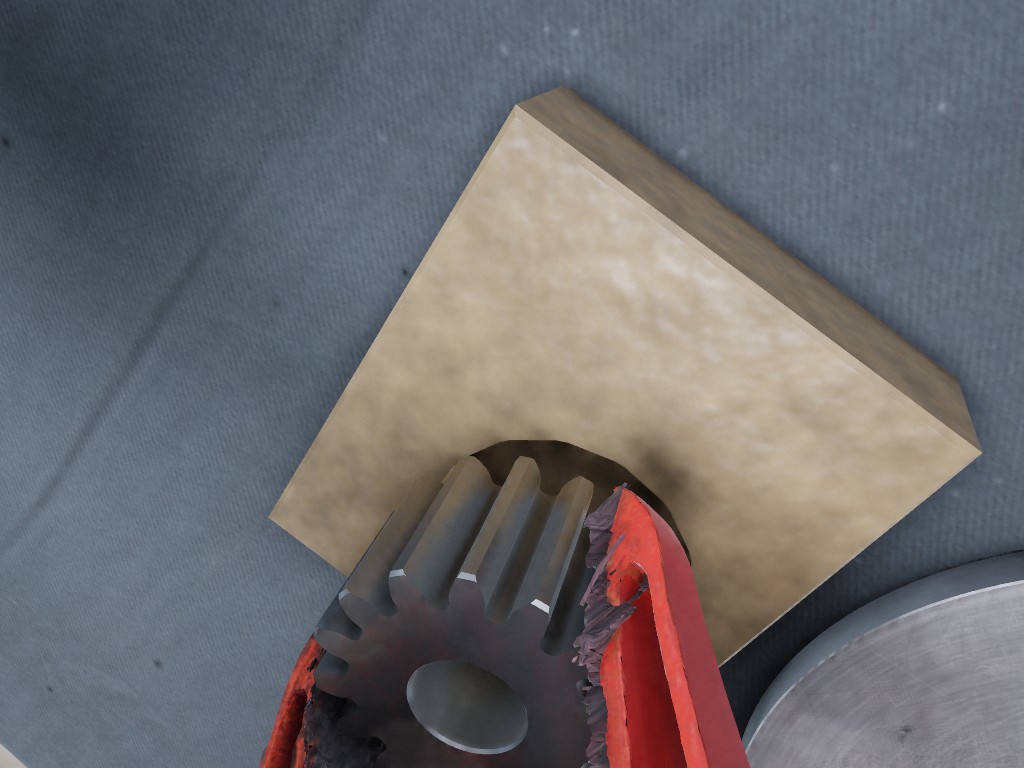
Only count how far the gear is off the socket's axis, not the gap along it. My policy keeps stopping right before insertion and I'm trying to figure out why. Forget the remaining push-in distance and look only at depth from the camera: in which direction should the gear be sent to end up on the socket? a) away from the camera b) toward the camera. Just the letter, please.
a

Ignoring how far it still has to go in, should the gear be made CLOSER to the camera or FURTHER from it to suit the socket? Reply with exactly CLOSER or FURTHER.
FURTHER

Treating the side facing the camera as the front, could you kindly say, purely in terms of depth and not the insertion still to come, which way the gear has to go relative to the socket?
Toward the back

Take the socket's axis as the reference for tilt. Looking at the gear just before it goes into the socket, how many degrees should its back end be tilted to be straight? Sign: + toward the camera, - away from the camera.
+2°

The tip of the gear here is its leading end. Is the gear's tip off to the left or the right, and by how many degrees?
The left, 3°

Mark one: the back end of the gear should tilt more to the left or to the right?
left

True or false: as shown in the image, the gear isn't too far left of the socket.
False

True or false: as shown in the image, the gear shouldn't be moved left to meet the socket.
True

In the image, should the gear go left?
No
